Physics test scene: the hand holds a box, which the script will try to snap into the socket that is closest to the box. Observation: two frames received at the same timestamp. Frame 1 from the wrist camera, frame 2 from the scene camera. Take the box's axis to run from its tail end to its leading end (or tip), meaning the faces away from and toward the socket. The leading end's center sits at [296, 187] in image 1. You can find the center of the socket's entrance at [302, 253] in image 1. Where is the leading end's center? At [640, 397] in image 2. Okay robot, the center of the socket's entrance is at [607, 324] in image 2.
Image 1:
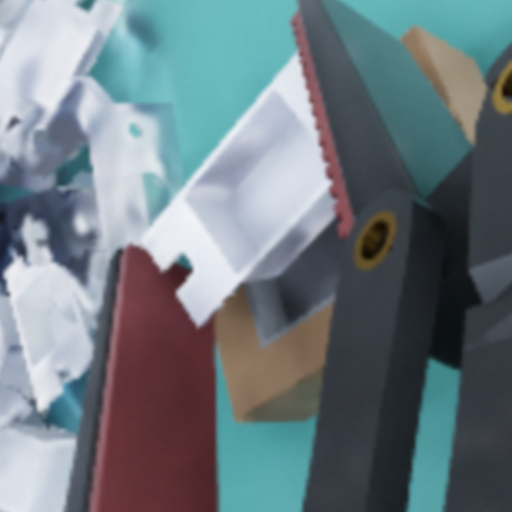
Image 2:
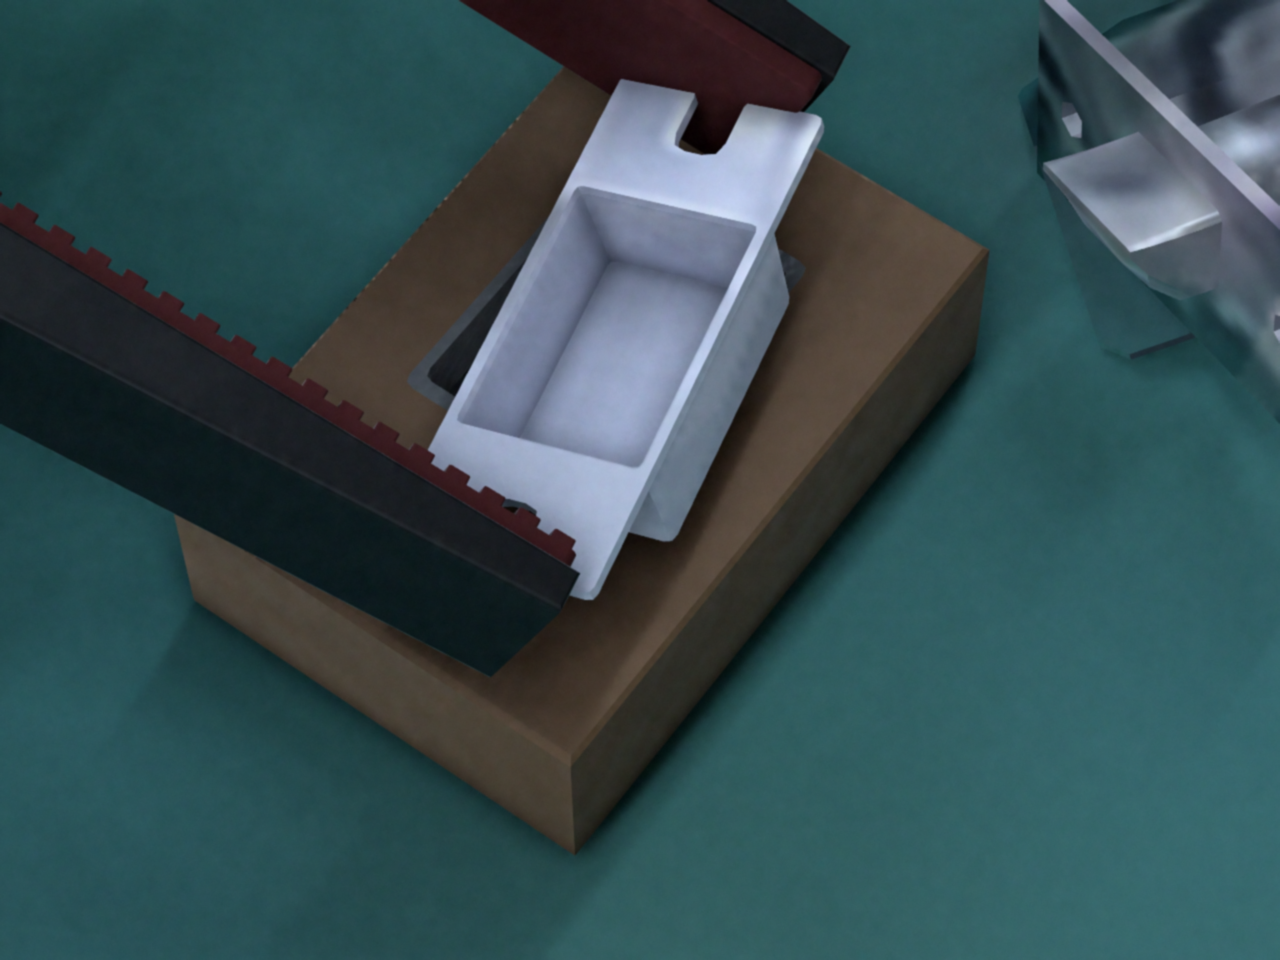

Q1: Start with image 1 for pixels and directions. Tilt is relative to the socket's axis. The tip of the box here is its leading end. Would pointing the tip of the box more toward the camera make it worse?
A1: No
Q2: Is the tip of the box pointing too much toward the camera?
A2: No
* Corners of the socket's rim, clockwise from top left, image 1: [239, 243], [341, 162], [377, 264], [265, 340]
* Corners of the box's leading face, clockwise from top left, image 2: [608, 255], [794, 299], [674, 547], [485, 497]
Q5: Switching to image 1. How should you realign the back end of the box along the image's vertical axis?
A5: Tilt it up
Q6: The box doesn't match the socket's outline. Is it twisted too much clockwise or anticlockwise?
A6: anticlockwise
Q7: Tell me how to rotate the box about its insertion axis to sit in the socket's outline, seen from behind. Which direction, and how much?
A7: Clockwise, 12 degrees
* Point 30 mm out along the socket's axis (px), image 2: [604, 172]
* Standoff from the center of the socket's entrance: 5.8 mm
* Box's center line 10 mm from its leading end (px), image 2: [617, 346]
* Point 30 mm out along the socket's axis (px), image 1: [192, 231]
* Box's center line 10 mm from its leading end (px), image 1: [269, 184]
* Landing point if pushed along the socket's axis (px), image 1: [314, 193]
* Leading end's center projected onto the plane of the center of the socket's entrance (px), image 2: [641, 424]
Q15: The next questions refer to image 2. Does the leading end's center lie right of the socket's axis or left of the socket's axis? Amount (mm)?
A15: 3.5 mm right
